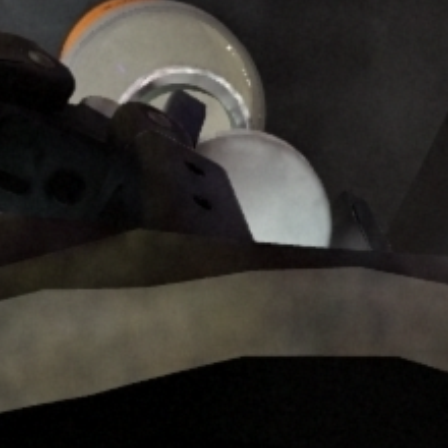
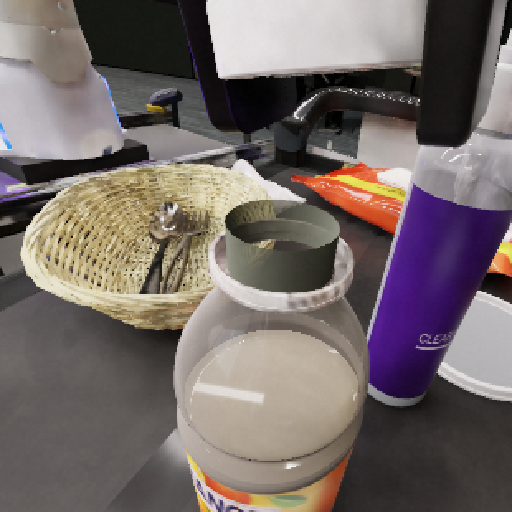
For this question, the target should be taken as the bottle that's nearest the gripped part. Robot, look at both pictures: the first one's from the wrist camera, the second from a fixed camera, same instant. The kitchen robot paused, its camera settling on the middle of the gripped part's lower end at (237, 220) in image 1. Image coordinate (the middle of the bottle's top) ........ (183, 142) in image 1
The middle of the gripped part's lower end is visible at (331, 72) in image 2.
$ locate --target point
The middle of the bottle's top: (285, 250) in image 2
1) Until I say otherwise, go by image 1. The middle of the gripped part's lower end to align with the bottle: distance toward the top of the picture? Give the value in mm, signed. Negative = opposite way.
7.7
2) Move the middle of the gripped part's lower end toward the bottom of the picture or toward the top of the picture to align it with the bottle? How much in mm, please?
7.7 mm up
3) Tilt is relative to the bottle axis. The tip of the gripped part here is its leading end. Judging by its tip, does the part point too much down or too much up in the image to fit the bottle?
down
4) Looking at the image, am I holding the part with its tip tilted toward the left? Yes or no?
No
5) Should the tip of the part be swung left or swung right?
It should be swung left.
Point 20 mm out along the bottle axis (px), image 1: (195, 162)
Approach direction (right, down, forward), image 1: [-0.16, -0.10, 0.98]
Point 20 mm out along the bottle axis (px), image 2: (290, 165)
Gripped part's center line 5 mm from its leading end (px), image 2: (329, 32)
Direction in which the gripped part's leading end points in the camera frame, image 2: [0.06, 0.83, 0.55]
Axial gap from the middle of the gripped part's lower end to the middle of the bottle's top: 37.4 mm
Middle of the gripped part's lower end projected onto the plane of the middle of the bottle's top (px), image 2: (309, 269)
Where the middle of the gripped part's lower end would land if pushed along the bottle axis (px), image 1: (206, 173)
